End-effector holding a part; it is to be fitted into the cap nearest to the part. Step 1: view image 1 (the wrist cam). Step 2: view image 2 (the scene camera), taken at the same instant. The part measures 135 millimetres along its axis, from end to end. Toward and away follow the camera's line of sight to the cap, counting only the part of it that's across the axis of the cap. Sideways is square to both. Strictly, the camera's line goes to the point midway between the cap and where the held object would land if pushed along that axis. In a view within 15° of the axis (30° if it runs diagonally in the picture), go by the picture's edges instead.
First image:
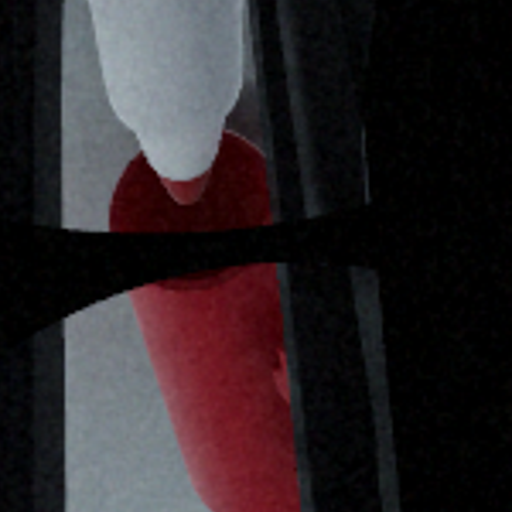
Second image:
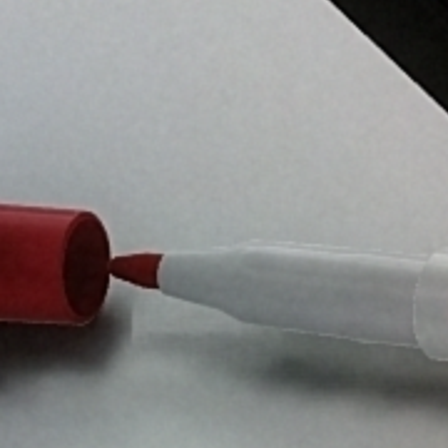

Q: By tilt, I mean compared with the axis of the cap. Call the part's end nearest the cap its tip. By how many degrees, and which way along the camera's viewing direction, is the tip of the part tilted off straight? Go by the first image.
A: 2° away from the camera
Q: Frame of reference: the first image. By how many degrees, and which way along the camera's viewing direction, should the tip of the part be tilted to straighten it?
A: 2° toward the camera
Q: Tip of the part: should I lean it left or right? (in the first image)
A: Right.
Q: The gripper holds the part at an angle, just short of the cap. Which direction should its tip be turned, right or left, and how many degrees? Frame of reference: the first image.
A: Right, 5 degrees
